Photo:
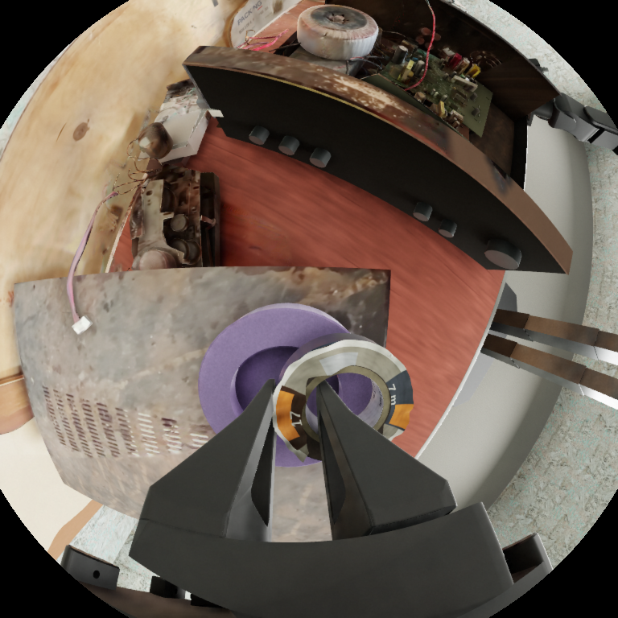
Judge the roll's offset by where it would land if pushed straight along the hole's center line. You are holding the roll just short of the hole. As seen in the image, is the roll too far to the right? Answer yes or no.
Yes

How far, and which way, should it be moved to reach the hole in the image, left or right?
27.8 mm left

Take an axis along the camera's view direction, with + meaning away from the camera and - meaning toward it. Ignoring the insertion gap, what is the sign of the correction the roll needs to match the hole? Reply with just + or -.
+

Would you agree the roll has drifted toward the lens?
Yes
